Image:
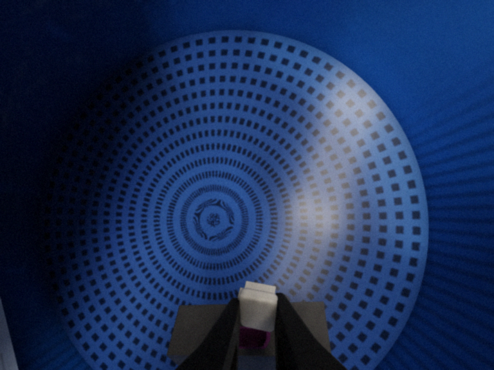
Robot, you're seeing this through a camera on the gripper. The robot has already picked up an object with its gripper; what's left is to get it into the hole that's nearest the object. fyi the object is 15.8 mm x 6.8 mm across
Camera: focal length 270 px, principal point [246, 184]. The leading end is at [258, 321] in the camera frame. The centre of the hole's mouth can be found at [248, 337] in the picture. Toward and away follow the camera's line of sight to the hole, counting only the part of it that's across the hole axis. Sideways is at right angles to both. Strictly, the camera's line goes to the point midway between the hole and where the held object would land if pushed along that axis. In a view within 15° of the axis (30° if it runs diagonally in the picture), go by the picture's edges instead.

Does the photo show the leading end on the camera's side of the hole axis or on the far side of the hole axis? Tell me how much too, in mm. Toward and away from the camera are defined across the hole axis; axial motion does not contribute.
camera's side, 6.5 mm
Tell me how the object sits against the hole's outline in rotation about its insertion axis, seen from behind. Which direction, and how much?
Clockwise, 8 degrees
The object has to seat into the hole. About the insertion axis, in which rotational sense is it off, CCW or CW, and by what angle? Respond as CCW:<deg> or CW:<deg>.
CW:8
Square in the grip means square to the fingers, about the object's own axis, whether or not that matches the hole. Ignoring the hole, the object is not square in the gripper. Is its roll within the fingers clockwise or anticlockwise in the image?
Clockwise
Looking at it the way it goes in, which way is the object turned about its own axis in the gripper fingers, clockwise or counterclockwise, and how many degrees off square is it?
10° clockwise
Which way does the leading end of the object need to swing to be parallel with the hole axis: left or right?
right
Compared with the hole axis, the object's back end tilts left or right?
right
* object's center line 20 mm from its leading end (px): [259, 296]
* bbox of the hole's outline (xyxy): [231, 328, 266, 346]
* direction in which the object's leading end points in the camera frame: [0.01, 0.78, 0.63]
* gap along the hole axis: 23.3 mm
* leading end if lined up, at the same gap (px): [237, 316]
